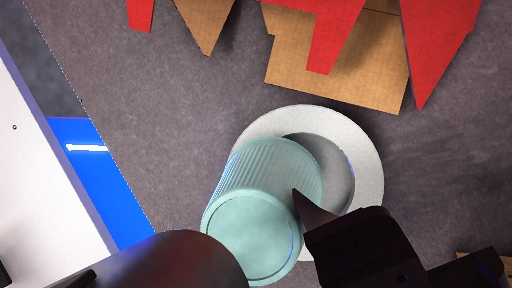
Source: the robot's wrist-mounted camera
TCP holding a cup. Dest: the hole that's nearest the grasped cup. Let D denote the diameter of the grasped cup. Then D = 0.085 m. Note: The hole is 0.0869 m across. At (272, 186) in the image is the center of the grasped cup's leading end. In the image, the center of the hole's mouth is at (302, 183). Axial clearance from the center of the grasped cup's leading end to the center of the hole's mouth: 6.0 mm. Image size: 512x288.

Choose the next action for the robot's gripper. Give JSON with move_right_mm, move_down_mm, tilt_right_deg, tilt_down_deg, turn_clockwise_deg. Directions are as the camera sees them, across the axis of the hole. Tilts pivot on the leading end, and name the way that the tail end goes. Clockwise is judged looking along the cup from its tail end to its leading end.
{"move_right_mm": 24.9, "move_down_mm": -2.0, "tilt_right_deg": 2, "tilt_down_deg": -4, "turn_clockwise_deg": 0}
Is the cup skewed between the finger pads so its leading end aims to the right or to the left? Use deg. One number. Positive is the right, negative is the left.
1
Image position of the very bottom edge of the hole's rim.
(301, 234)
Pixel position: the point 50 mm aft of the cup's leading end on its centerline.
(263, 205)
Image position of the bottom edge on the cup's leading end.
(272, 235)
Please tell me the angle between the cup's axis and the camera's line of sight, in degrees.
16°
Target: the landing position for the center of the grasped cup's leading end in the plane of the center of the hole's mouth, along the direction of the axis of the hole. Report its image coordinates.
(272, 185)
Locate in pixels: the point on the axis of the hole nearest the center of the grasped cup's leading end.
(302, 185)
